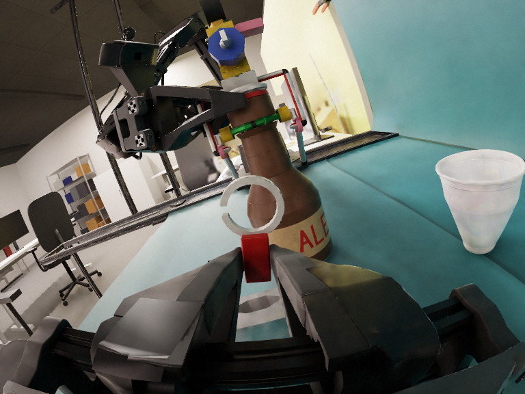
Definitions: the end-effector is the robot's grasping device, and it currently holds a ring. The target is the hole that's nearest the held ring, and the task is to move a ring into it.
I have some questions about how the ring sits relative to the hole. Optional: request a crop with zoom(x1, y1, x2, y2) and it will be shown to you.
zoom(150, 160, 350, 360)
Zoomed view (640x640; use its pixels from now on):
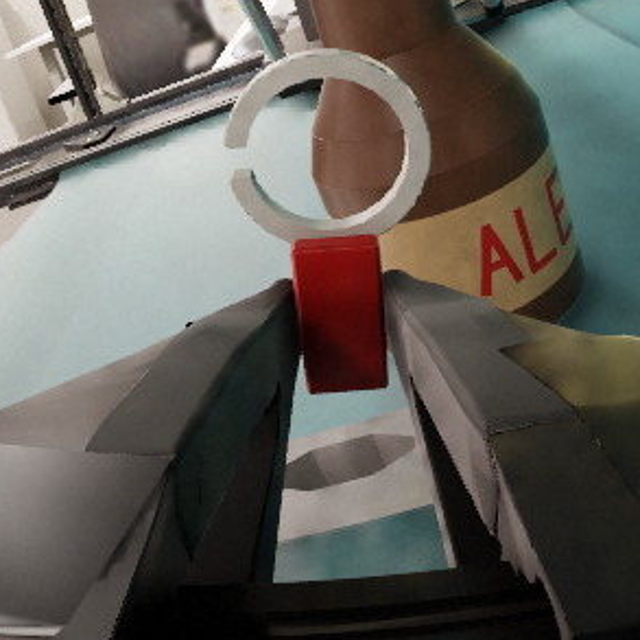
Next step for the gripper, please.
Tilt the ring's rear end 14 deg left and 6 deg farther from the camera, pivoting on its bottom. Shift the ring 8 mm left and 2 mm farther from the camera. Then push it straight in.
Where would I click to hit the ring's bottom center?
[347, 376]
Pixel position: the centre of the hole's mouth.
[340, 462]
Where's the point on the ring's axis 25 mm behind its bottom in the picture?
[335, 251]
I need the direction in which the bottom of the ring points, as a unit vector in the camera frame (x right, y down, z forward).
[0.07, 0.95, 0.31]
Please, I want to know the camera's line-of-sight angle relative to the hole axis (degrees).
52
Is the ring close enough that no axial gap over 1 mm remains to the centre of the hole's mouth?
no
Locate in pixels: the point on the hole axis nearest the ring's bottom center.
[305, 387]
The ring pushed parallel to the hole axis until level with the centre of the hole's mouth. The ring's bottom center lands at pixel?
[381, 452]
